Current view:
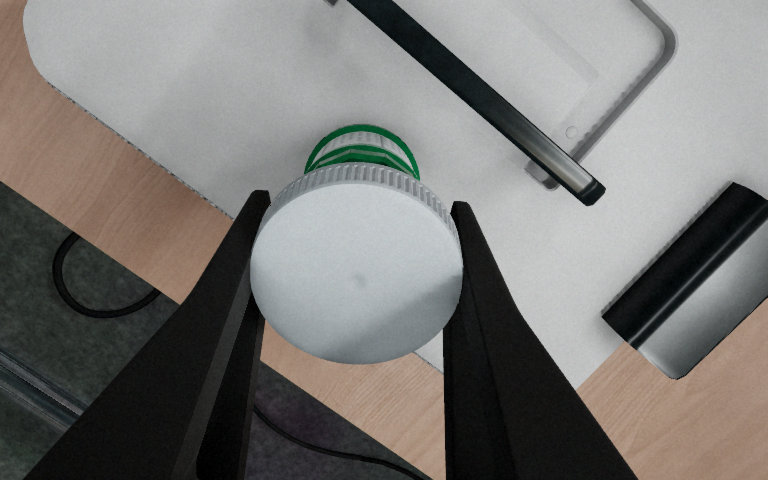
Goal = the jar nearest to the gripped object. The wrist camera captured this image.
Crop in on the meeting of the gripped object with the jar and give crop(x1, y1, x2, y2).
crop(170, 20, 560, 410)
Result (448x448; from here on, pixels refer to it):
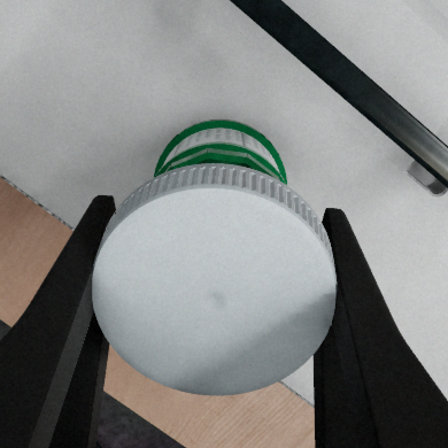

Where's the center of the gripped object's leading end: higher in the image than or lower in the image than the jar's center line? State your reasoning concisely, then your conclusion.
Leading end at (216, 272), jar at (218, 229)
Gap along the axis ≈ 38.4 mm
Pushed straight on, it lands at (219, 219)
Its miss has a component of 9.6 px up in the image
Scale that way ≈ 4.25 px/mm
Offset = 9.6 / 4.25 = 2.3 mm
Answer: Higher

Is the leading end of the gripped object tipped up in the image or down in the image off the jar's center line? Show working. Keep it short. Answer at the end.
Leading end at (216, 272)
10 mm back along its center line: (213, 303)
If it were straight, that would be at (215, 292)
The difference has a component of 11.7 px down in the image
At about 5.78 px/mm, that's 11.7 / 5.78 = 2.0 mm
Its tail end leans asin(2.0 / 10) = 12° that way, so its leading end points up in the image
Answer: Up

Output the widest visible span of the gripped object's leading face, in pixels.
234

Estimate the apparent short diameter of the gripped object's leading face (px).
202

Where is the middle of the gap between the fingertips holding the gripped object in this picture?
(219, 218)

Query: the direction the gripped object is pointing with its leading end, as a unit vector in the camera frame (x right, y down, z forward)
[0.01, -0.48, 0.88]

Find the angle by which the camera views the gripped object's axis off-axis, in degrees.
30

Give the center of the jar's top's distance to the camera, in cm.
16.2 cm
